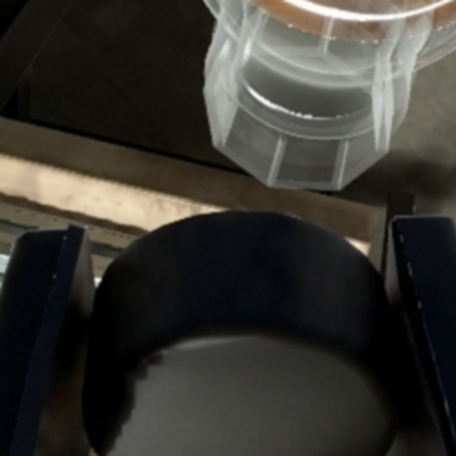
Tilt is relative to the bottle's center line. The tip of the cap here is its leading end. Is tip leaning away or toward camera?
away
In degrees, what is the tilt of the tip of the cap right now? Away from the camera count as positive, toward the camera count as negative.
+2°
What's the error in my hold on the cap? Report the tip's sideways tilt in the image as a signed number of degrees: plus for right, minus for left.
-11°
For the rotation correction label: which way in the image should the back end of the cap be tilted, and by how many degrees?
Left, 11°
